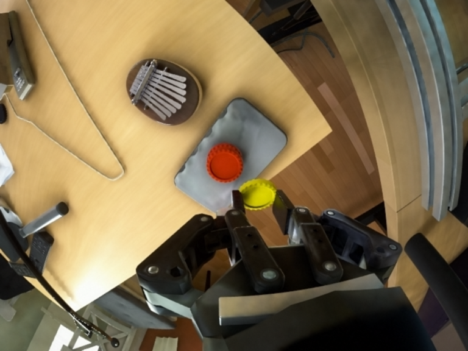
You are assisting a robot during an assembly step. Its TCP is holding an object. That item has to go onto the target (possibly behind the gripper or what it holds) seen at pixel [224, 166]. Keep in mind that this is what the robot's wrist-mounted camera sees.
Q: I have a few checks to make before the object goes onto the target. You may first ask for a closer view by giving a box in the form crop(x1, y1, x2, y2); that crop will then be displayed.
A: crop(170, 100, 330, 260)
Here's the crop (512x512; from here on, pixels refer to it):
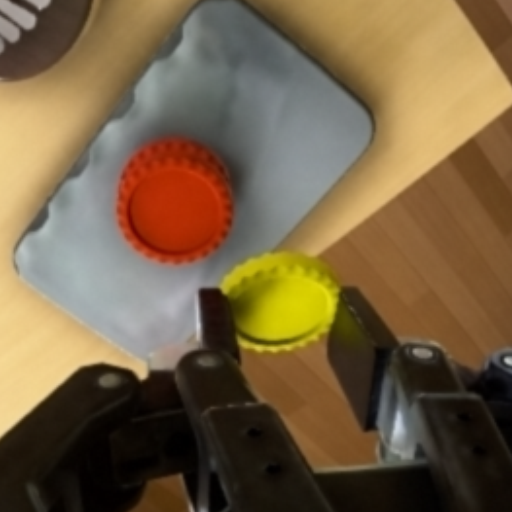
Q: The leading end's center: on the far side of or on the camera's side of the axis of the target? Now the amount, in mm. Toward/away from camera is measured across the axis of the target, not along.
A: 15.6 mm to the far side
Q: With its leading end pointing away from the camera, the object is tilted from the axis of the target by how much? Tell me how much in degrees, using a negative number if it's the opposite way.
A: -16
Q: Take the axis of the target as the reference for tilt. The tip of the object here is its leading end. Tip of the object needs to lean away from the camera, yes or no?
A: Yes
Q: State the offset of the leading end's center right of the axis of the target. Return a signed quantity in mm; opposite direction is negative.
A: 26.2
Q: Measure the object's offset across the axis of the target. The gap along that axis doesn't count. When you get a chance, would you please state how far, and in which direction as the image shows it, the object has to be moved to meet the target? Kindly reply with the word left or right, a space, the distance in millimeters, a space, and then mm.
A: left 26.2 mm
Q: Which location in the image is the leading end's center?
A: [277, 295]
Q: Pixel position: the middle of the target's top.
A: [174, 213]
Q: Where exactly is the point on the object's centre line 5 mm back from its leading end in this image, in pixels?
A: [280, 310]
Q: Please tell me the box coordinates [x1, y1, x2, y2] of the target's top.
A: [116, 158, 233, 264]
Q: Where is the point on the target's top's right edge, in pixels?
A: [233, 210]
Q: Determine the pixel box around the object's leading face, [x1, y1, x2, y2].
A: [215, 250, 338, 335]
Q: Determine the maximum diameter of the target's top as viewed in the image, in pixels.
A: 117
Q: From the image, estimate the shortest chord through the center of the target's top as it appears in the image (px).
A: 106
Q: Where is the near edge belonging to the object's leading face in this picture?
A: [280, 250]
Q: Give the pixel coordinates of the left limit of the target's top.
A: [116, 216]
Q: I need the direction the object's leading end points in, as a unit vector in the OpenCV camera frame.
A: [-0.06, -0.67, 0.74]
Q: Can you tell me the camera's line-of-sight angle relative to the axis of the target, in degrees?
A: 24
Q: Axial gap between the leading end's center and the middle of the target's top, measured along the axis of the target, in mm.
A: 19.9 mm
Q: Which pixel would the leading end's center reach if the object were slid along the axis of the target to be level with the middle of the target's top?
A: [271, 259]
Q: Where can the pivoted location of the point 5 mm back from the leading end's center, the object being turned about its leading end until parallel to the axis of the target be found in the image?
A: [279, 306]
